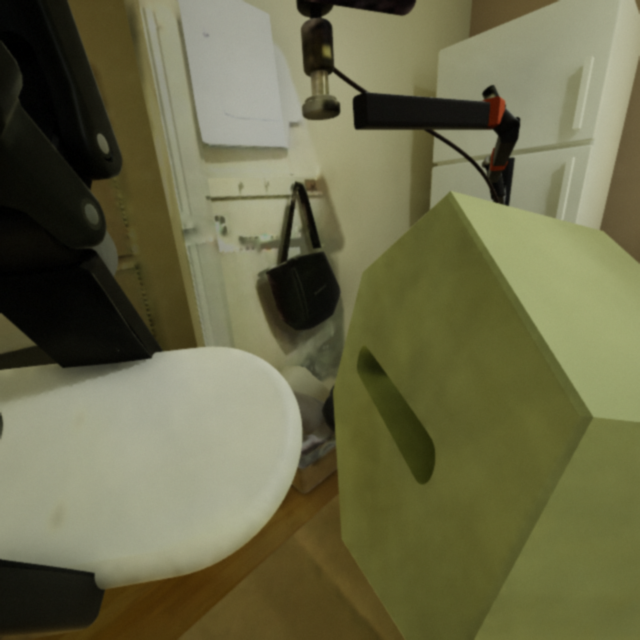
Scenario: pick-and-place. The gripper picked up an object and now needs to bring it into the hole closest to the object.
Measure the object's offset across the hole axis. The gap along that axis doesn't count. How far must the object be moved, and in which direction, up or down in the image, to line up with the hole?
8.2 mm up

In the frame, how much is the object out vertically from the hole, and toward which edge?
8.2 mm, toward the bottom edge

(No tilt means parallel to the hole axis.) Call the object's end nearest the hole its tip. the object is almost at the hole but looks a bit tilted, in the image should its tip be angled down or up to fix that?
its tip should be angled down.

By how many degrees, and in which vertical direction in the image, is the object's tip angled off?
12° up

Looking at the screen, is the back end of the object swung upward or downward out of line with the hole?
downward

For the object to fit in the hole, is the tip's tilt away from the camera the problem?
No

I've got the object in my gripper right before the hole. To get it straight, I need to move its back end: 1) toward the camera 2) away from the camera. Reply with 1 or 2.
1

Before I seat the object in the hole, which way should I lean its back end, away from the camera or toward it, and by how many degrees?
Toward the camera, by 10 degrees.
